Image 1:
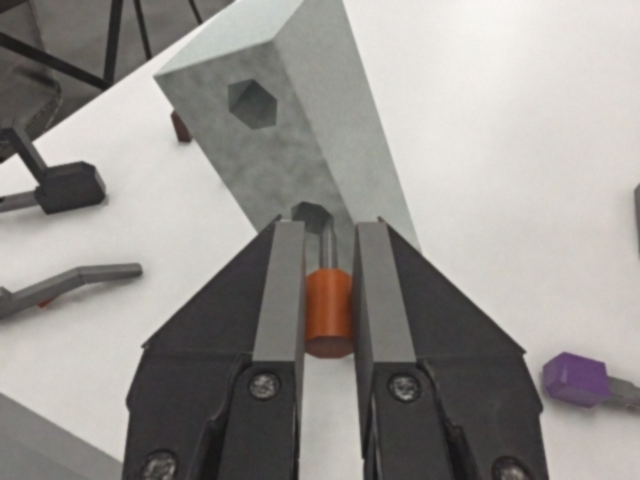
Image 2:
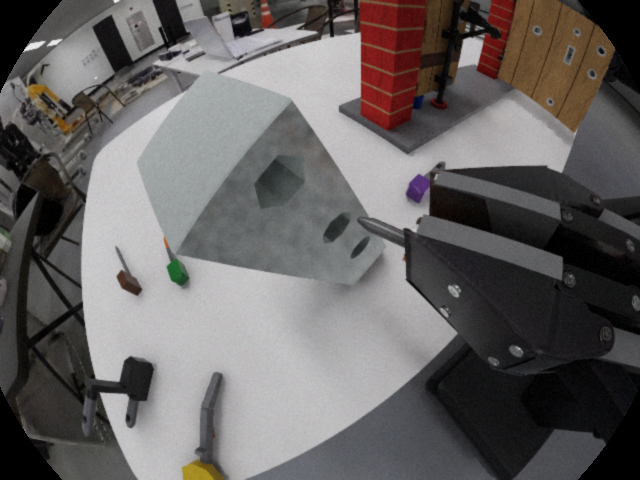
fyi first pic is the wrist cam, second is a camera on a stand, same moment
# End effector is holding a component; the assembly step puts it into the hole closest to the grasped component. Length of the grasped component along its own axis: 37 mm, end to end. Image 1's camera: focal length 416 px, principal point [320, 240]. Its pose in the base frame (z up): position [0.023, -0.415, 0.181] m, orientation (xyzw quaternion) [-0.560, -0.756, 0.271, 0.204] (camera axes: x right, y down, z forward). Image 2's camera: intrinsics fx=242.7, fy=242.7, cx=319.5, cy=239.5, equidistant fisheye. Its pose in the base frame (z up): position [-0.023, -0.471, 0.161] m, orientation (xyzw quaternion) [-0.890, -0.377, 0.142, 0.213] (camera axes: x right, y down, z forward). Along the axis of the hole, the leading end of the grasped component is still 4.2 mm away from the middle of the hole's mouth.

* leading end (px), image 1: [328, 225]
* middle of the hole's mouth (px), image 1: [312, 219]
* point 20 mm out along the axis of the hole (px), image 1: [290, 271]
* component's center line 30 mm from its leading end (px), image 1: [329, 320]
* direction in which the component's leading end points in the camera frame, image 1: [0.00, -0.77, 0.64]
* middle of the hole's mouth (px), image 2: [337, 228]
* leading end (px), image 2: [357, 219]
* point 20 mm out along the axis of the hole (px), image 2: [380, 265]
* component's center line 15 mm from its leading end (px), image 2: [398, 237]
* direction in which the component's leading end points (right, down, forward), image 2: [-0.86, -0.41, 0.31]
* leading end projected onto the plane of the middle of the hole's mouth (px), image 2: [349, 212]
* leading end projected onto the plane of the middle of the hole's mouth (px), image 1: [332, 215]
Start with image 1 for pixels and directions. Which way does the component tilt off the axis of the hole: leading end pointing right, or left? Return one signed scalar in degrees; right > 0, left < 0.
-16
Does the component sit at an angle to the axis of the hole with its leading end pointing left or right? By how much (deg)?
left, 16°
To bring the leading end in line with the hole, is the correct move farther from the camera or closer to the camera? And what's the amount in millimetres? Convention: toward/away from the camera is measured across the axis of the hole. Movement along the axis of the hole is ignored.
farther, 5.0 mm
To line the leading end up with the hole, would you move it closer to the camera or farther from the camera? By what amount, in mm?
farther, 5.0 mm
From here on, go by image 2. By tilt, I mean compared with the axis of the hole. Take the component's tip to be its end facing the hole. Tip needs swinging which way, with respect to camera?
Away from the camera.
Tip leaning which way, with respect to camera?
Toward the camera.
